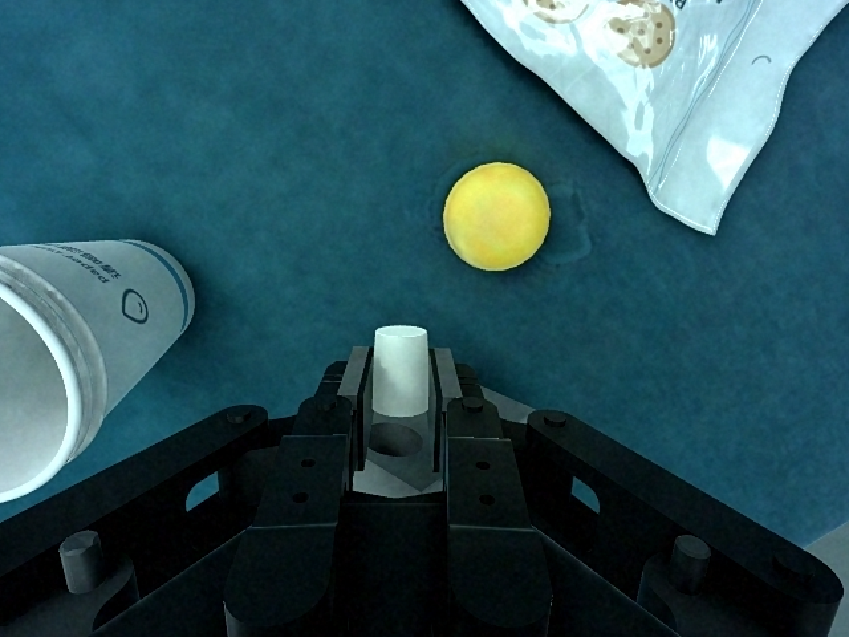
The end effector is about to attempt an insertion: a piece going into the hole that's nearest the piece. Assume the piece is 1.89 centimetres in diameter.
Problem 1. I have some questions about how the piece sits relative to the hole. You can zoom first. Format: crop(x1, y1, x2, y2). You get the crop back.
crop(200, 297, 540, 637)
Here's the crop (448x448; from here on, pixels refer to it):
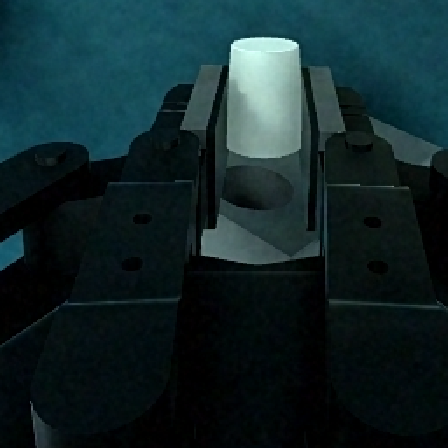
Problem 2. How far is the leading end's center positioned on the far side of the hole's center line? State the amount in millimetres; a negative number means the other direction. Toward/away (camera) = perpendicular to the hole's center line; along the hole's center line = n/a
-15.3
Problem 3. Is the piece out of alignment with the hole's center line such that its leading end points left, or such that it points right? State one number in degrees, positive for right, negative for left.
8.7
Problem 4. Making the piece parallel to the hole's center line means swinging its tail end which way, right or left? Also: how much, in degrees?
right, 8.7°
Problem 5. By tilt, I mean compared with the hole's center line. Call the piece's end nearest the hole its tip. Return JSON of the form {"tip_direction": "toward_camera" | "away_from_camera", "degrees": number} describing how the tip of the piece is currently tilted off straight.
{"tip_direction": "toward_camera", "degrees": 5.3}
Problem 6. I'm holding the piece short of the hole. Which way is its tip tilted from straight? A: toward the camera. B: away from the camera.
A
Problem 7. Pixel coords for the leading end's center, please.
(264, 143)
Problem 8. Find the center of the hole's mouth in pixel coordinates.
(253, 186)
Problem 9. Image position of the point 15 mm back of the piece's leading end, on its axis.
(264, 82)
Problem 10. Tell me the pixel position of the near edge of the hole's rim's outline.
(249, 209)
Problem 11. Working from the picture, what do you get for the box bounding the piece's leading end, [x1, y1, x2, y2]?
[224, 129, 303, 158]
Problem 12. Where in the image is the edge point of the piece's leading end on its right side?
(303, 144)
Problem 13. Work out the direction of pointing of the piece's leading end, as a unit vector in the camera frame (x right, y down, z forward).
[-0.02, 0.98, 0.19]
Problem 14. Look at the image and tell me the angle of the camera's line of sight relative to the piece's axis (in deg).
68.7°
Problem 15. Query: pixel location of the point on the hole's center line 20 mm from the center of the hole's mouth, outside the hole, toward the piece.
(265, 120)
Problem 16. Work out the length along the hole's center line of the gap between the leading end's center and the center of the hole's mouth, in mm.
21.2 mm
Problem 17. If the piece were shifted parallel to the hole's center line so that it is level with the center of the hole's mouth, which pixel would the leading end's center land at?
(251, 218)
